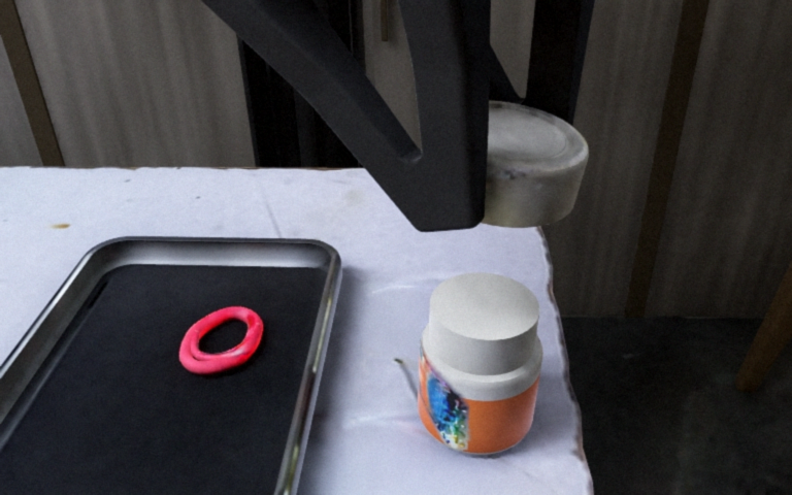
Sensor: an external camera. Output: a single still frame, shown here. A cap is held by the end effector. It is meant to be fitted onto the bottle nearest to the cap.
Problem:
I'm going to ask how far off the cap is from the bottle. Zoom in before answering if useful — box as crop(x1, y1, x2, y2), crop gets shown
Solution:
crop(400, 80, 700, 380)
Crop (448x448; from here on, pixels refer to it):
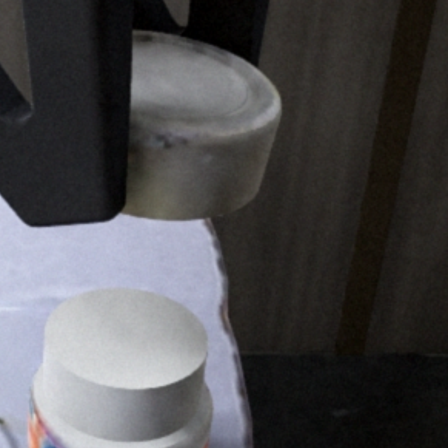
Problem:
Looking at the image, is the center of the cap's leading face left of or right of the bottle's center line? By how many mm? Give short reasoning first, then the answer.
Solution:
Leading end at (142, 159), bottle at (125, 335)
Gap along the axis ≈ 28.8 mm
Pushed straight on, it lands at (132, 329)
Its miss has a component of 6.3 px right
Scale that way ≈ 6.72 px/mm
Offset = 6.3 / 6.72 = 0.9 mm
Final answer: right, 0.9 mm
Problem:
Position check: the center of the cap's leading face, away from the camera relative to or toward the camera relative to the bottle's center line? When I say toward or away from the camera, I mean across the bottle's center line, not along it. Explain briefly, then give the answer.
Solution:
Leading end at (142, 159), bottle at (125, 335)
Gap along the axis ≈ 28.8 mm
Pushed straight on, it lands at (132, 329)
Its miss has a component of 6.8 px away from the camera
Scale that way ≈ 4.09 px/mm
Offset = 6.8 / 4.09 = 1.7 mm
Final answer: away
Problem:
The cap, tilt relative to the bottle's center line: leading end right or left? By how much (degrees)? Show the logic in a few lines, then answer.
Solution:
Leading end at (142, 159)
10 mm back along its center line: (154, 92)
If it were straight, that would be at (145, 92)
The difference has a component of 8.7 px right
At about 7.72 px/mm, that's 8.7 / 7.72 = 1.1 mm
Its upper end leans asin(1.1 / 10) = 6° that way, so its leading end points left
Final answer: left, 6°
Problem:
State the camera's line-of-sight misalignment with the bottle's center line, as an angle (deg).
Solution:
52°
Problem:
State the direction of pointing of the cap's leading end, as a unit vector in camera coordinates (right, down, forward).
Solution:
[-0.09, 0.83, 0.55]
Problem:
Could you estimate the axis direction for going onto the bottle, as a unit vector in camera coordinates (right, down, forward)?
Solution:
[0.02, 0.83, 0.55]
